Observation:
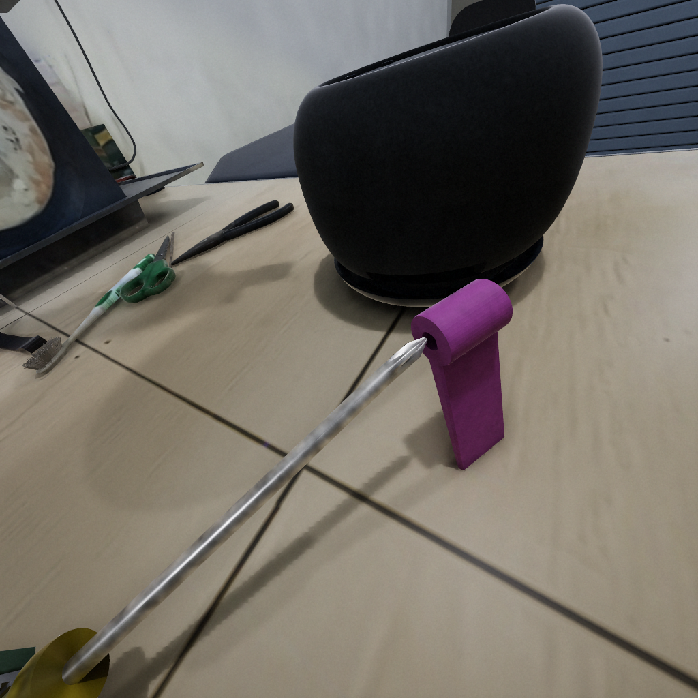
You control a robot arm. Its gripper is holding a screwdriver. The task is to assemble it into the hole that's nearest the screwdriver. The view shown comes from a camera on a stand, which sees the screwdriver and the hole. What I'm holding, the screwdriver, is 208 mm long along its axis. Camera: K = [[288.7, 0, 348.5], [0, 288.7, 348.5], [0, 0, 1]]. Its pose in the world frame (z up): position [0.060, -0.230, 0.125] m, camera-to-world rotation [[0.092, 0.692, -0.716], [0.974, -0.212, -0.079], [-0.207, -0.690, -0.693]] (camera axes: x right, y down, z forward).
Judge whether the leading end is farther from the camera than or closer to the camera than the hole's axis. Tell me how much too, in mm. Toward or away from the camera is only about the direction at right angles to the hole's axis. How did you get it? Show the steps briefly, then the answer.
Leading end at [425, 338], hole at [429, 341]
Gap along the axis ≈ 1.1 mm
Pushed straight in, it lands at [428, 336]
Its miss has a component of 1.7 px closer to the camera
Scale that way ≈ 1.67 px/mm
Offset = 1.7 / 1.67 = 1.0 mm
Answer: 1.0 mm closer

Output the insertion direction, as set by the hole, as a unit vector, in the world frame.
[-0.44, 0.90, 0.00]

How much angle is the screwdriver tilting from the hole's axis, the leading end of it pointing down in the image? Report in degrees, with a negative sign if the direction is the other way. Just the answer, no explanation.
-10

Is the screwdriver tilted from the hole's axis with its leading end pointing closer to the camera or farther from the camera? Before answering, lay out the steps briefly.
If it were straight, the screwdriver would be seen about 62° from end-on
It's seen about 72° from end-on
Its back end leans 72 - 62 = 10° farther from the camera, so its leading end points closer to the camera
Answer: closer

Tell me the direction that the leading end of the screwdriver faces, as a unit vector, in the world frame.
[-0.46, 0.85, 0.25]

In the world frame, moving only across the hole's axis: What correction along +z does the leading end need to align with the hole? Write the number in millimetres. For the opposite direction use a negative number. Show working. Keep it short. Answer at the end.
Move down in the image ≈ 1.3 mm, along [0.71, 0.35, -0.60]
Move farther from the camera ≈ 1.0 mm, along [-0.54, -0.27, -0.80]
z: 1.3 × -0.6 + 1.0 × -0.8 = -1.6 mm
Answer: -1.6

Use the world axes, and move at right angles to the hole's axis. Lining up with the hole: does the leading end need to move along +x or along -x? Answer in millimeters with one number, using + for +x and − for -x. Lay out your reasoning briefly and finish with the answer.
Move down in the image ≈ 1.3 mm, along [0.71, 0.35, -0.60]
Move farther from the camera ≈ 1.0 mm, along [-0.54, -0.27, -0.80]
x: 1.3 × 0.71 + 1.0 × -0.54 = 0.4 mm
Answer: +0.4

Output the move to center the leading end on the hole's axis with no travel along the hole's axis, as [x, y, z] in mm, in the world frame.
[0.4, 0.2, -1.6]
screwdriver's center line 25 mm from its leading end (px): [363, 397]
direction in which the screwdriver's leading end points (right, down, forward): [0.73, -0.67, 0.09]
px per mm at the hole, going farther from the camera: 1.7
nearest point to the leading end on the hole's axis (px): [426, 343]
